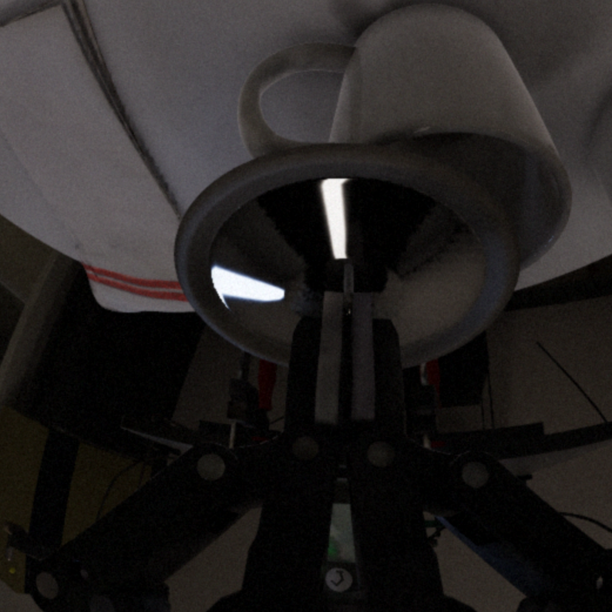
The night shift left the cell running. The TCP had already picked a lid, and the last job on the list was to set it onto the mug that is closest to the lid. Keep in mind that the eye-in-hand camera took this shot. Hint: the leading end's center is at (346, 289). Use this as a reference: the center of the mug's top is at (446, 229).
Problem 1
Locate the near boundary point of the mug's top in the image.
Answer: (460, 120)
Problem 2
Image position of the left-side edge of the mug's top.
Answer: (316, 229)
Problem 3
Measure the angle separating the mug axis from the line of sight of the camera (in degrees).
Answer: 51 degrees
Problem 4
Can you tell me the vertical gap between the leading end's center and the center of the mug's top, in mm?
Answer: 20.6 mm
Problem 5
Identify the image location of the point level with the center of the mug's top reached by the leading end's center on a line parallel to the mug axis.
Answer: (352, 234)
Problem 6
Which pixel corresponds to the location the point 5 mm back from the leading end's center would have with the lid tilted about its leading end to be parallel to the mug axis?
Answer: (345, 304)
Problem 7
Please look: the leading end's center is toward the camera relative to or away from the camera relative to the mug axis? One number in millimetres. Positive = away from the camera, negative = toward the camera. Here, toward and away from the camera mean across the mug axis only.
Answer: 2.3
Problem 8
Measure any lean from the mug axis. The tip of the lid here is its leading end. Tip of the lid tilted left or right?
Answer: Left
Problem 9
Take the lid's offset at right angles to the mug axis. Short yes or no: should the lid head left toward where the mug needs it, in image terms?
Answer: No
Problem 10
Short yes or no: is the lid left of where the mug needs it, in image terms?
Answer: Yes
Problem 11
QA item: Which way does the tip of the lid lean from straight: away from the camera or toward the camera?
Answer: The tip leans 7° away from the camera.
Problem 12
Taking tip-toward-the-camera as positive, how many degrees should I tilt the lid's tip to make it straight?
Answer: 7 degrees
